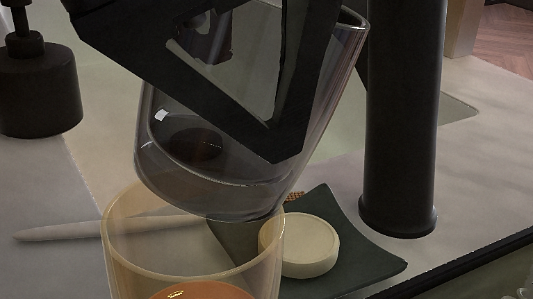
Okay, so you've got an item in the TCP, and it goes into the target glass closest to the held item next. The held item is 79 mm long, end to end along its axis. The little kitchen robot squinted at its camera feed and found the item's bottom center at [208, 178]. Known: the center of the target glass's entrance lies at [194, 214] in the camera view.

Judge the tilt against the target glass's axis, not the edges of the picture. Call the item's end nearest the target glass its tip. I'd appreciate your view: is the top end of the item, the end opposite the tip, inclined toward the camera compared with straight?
No

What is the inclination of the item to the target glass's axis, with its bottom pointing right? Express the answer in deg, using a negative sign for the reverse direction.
-17.9

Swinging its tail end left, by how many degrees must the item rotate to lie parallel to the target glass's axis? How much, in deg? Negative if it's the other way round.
17.9

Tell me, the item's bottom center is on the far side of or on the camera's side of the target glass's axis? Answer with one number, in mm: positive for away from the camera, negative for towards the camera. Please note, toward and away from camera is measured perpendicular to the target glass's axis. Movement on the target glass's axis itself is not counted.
10.4

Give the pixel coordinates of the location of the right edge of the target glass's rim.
[279, 210]

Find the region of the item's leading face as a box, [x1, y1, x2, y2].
[131, 139, 280, 226]

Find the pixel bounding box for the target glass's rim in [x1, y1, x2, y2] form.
[106, 167, 279, 276]

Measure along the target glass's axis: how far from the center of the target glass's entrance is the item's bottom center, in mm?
9.7 mm

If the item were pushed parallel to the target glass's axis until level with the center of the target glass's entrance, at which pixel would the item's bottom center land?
[209, 198]
